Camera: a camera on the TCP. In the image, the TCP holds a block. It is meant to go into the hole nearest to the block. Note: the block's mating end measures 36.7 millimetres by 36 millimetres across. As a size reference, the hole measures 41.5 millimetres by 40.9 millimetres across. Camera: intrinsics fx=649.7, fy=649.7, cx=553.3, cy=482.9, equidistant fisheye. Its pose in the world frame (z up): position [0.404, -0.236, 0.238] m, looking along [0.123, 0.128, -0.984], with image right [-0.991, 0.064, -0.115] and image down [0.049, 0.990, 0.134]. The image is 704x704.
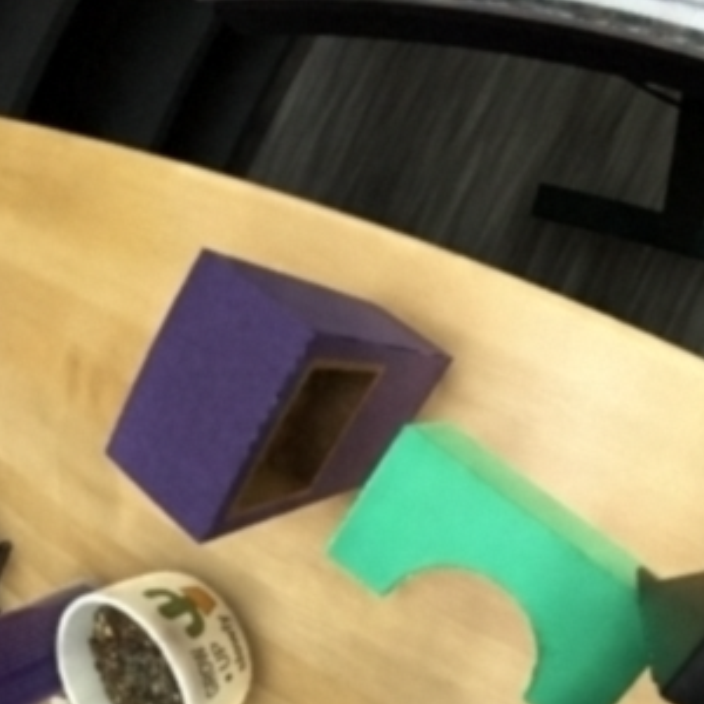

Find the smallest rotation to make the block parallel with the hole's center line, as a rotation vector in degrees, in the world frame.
[0, 0, 0]

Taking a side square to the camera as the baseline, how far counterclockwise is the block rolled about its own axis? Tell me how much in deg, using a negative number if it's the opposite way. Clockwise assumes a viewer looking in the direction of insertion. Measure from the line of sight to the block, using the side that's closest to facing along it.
17

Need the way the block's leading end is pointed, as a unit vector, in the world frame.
[0.77, -0.63, -0.01]

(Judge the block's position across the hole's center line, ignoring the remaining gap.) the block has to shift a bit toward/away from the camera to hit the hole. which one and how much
away, 3 mm

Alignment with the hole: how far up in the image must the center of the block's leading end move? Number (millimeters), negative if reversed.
-3

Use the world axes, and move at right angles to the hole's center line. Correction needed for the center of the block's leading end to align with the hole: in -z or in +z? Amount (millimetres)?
-z, 2 mm

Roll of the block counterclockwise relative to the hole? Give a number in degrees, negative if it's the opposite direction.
-1

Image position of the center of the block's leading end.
(390, 481)

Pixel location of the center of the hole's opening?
(310, 436)

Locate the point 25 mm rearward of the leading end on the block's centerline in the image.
(469, 541)

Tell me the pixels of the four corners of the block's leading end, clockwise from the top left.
(405, 422), (449, 420), (378, 526), (323, 552)

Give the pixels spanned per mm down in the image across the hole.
3.8

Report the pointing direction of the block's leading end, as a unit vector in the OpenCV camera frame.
[-0.81, -0.59, 0.02]

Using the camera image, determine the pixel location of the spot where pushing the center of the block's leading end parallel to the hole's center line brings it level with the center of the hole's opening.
(314, 423)

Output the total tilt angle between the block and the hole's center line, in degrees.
0°
